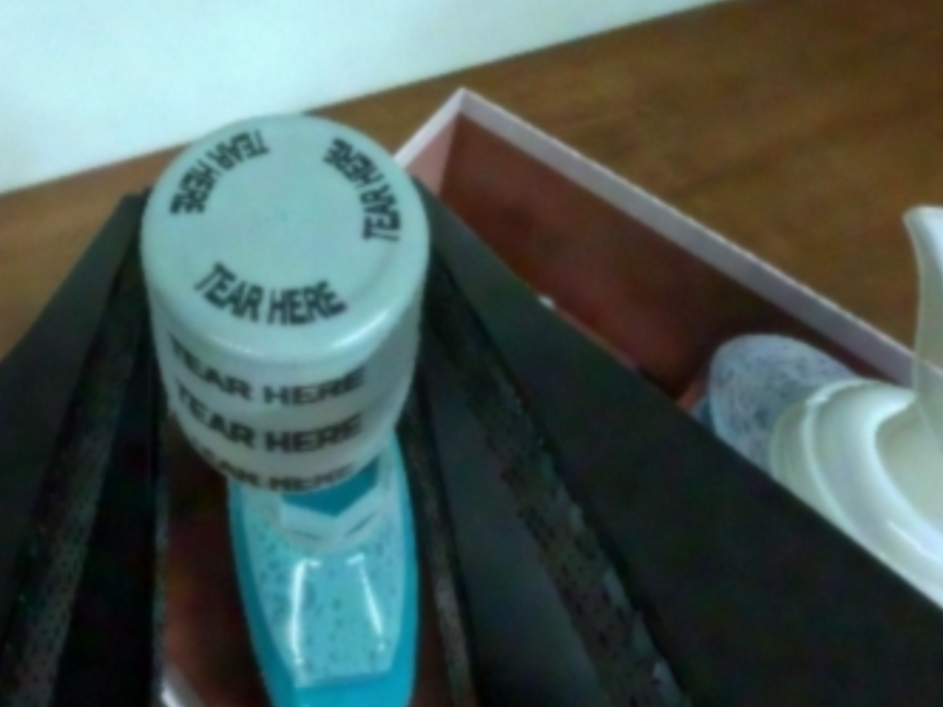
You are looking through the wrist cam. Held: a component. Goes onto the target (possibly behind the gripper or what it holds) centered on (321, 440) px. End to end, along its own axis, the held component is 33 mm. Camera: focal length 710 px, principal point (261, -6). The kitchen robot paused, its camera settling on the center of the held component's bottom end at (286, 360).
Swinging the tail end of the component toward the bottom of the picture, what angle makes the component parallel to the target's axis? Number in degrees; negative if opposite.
5
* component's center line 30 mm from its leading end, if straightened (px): (284, 249)

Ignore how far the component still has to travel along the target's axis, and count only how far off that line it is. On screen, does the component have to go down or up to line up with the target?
Up

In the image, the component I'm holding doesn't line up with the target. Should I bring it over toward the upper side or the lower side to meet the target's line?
upper
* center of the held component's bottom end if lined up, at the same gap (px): (329, 331)
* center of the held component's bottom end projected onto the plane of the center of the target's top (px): (289, 464)
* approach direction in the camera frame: [0.03, 0.74, 0.67]
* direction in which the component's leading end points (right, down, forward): [0.03, 0.80, 0.60]
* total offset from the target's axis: 7.1 mm
